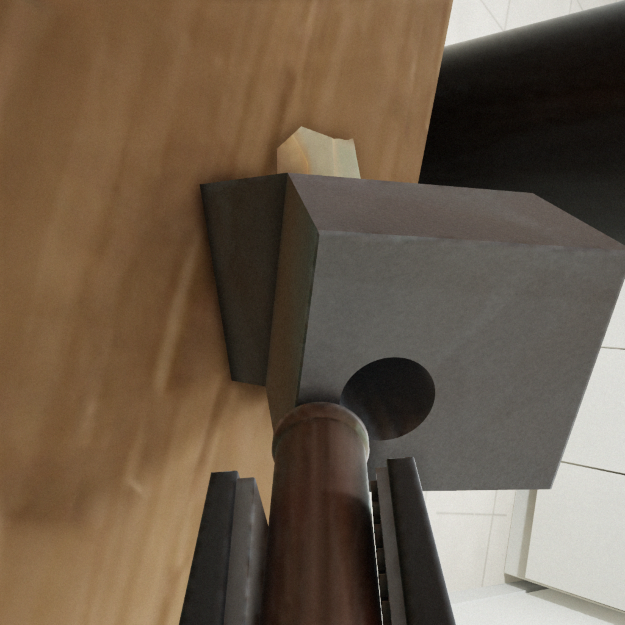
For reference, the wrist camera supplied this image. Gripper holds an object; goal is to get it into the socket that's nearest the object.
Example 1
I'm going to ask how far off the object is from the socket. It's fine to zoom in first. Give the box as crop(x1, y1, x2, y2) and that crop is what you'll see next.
crop(110, 235, 500, 625)
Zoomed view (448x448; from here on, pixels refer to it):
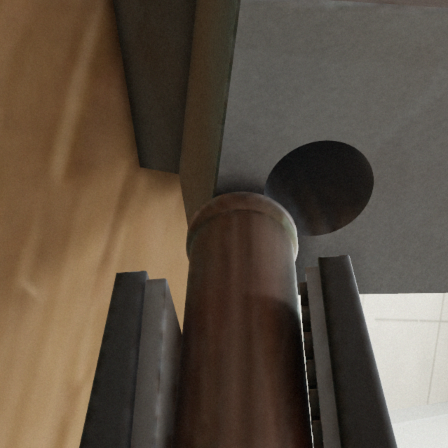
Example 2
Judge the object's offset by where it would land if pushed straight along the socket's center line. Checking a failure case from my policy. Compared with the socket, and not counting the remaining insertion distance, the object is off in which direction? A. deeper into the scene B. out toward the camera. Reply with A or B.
A
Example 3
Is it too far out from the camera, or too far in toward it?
Too far out from the camera, 1.3 mm.
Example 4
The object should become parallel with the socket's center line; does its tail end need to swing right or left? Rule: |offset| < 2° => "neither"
right
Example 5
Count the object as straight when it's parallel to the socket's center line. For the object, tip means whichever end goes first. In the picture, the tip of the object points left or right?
right
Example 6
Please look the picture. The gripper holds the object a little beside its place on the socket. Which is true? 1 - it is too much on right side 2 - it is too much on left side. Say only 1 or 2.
2
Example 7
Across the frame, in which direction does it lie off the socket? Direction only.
left
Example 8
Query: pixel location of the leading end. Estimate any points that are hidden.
[242, 235]
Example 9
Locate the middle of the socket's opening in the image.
[319, 189]
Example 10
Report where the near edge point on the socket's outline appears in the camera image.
[304, 144]
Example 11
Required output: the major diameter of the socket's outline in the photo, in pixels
113 px
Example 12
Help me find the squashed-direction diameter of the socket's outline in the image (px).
91 px
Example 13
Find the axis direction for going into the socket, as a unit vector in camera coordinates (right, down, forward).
[-0.16, -0.43, 0.89]
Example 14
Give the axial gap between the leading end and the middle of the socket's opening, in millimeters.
3.2 mm
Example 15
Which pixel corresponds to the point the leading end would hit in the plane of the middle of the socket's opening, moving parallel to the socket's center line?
[239, 225]
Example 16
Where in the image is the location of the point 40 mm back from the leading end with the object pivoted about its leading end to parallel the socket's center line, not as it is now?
[289, 407]
